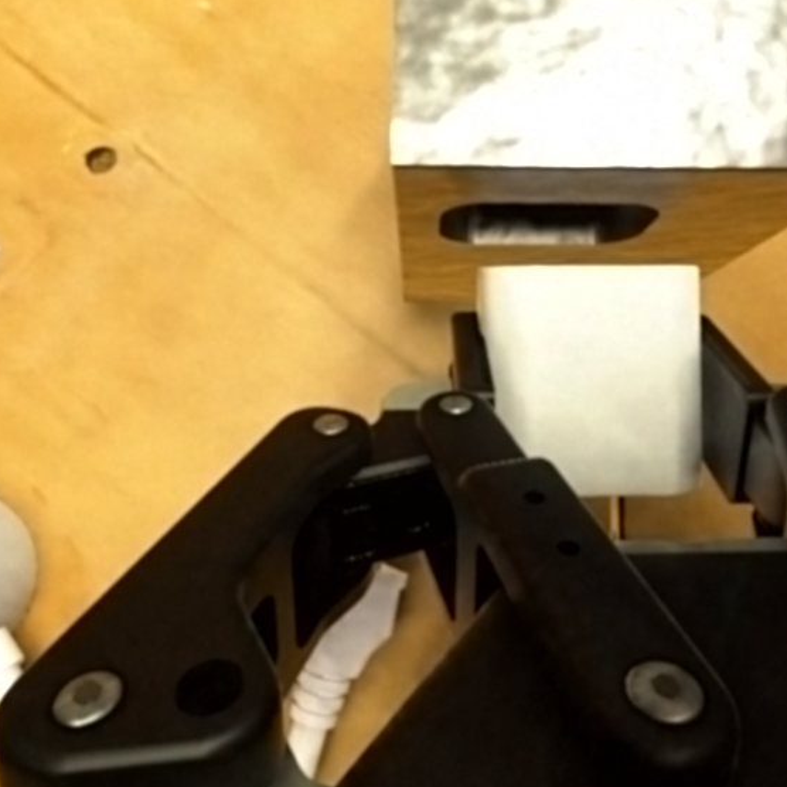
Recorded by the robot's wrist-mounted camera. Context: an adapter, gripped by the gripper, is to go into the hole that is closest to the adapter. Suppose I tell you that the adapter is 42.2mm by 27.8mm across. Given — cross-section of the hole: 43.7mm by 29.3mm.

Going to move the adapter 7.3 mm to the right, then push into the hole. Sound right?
No. That move goes the wrong way. Tilt the adapter's rear end 2° to the right and 13° toward the viewer, pivoting on its leading end. Move the adapter 7.3 mm to the left. Then guide it straight in.
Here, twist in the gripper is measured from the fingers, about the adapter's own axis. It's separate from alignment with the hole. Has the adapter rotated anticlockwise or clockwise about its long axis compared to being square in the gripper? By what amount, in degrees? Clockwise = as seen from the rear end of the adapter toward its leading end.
1° anticlockwise
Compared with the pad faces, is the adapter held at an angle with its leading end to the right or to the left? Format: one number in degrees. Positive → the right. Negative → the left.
0
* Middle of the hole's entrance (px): (545, 225)
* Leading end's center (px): (583, 266)
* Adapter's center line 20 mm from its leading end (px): (584, 366)
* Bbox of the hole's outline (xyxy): [438, 202, 659, 244]
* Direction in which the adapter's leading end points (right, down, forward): [0.00, -1.00, 0.04]
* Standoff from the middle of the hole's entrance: 9.1 mm
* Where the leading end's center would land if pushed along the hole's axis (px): (580, 223)
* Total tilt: 13°
